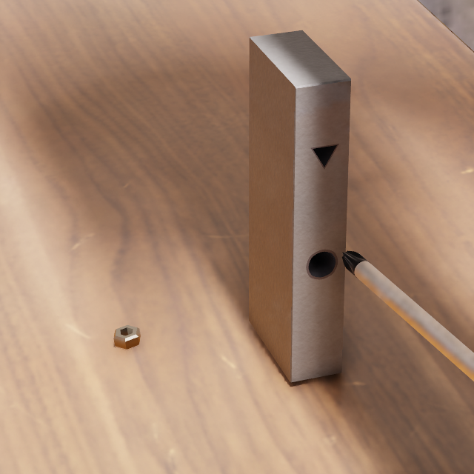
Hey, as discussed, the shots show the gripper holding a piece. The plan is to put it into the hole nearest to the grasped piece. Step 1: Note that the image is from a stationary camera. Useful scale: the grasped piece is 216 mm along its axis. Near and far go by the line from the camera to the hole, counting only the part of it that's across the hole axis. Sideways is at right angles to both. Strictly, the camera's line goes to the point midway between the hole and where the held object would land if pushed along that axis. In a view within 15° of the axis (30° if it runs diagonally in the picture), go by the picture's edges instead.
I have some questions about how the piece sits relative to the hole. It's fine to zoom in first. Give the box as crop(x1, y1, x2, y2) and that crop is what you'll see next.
crop(270, 180, 410, 320)
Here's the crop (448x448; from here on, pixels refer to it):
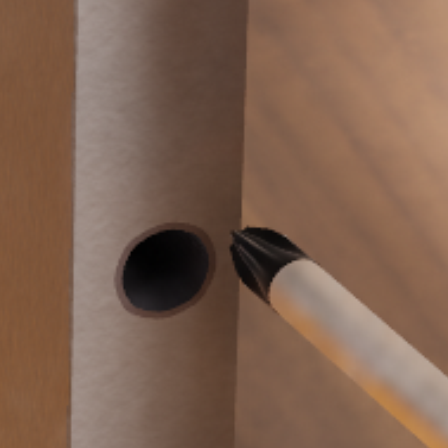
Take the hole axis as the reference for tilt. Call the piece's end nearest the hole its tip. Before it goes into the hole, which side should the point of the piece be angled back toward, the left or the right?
It should be angled back toward the right.
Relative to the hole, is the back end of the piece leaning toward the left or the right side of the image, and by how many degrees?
Toward the right side, 6 degrees
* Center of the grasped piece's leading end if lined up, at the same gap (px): (201, 317)
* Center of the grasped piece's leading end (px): (239, 238)
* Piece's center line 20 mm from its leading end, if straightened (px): (319, 335)
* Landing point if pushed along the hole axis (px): (202, 192)
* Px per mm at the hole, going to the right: 10.1
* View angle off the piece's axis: 41 degrees
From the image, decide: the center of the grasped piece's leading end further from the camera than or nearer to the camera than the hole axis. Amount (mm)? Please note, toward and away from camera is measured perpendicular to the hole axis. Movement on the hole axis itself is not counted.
4.7 mm nearer
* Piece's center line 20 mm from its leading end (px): (343, 329)
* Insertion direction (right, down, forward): [-0.32, -0.45, 0.83]
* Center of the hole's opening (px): (165, 270)
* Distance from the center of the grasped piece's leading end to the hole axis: 9.0 mm
